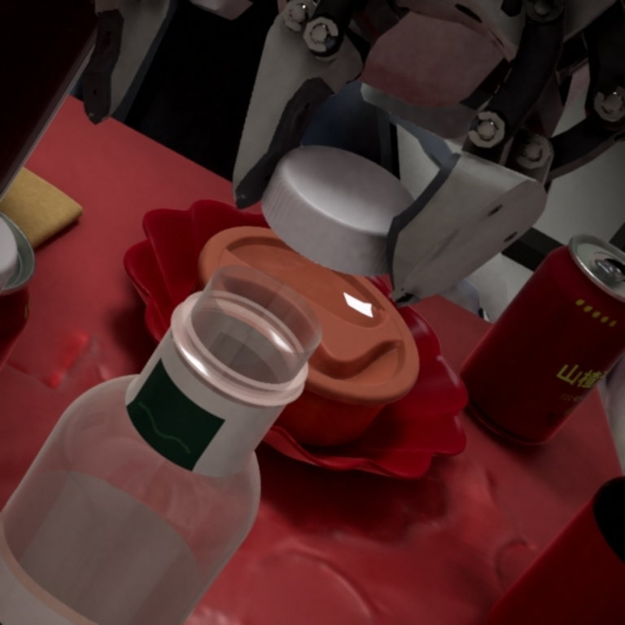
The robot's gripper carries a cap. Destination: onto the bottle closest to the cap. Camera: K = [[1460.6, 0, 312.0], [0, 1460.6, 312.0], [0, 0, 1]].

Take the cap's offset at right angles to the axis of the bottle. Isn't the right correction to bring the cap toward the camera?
No
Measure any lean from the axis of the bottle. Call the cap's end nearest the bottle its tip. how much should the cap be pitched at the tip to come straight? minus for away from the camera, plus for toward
+4°
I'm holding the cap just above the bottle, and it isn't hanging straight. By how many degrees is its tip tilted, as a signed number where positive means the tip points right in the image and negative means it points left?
8°
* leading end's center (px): (333, 228)
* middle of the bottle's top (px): (246, 339)
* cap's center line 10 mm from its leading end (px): (347, 198)
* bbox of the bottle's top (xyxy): [181, 289, 309, 391]
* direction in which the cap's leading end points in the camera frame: [-0.37, 0.76, 0.54]
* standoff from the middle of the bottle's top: 44.2 mm
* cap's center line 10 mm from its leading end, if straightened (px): (352, 199)
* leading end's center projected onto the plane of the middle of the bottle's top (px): (253, 346)
